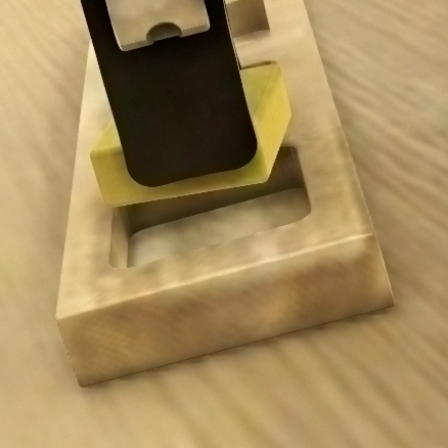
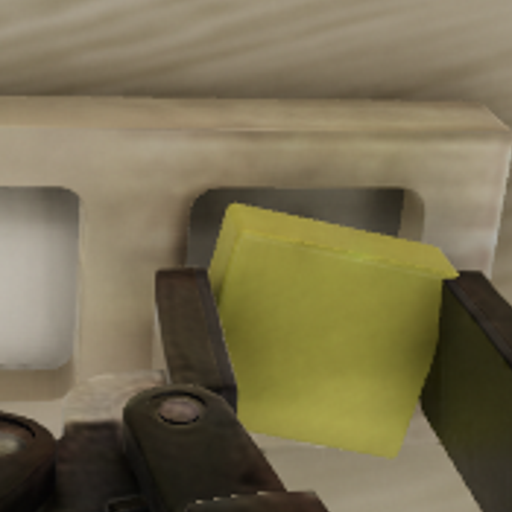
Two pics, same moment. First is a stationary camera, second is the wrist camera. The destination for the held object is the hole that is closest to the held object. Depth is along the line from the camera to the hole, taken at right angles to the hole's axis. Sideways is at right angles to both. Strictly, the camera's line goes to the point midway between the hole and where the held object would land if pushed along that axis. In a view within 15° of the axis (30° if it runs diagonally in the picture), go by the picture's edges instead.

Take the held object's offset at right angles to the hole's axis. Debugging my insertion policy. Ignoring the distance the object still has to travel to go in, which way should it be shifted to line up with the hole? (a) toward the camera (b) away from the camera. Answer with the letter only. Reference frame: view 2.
b
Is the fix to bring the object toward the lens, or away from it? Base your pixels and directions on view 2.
Away from the lens, 1.6 mm.
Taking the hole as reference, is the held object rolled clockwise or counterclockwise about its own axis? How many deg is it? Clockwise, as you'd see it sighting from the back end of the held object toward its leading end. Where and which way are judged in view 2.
11° clockwise
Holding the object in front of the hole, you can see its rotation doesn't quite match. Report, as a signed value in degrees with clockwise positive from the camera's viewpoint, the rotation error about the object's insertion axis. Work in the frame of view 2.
+11 degrees
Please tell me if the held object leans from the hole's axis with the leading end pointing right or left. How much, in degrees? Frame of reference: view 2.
1° right
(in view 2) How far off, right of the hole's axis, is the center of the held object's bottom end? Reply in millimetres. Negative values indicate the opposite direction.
-0.3
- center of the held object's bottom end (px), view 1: (201, 162)
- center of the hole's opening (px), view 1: (206, 203)
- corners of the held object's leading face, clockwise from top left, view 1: (142, 143), (293, 116), (269, 183), (103, 210)
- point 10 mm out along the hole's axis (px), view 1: (191, 154)
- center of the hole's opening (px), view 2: (299, 296)
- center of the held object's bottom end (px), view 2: (305, 314)
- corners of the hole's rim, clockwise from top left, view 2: (191, 186), (429, 188), (398, 398), (175, 400)
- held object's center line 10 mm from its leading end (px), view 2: (320, 347)
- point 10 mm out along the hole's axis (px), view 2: (315, 330)
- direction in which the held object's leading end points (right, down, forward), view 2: [-0.06, -0.30, 0.95]
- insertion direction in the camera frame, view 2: [-0.10, -0.34, 0.94]
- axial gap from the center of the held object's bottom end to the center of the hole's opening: 7.6 mm
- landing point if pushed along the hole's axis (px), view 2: (293, 289)
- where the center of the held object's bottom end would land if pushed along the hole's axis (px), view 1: (213, 199)
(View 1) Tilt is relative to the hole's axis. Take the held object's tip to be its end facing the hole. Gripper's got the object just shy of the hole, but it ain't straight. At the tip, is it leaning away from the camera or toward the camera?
Toward
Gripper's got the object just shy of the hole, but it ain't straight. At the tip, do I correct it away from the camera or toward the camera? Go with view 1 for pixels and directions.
Away
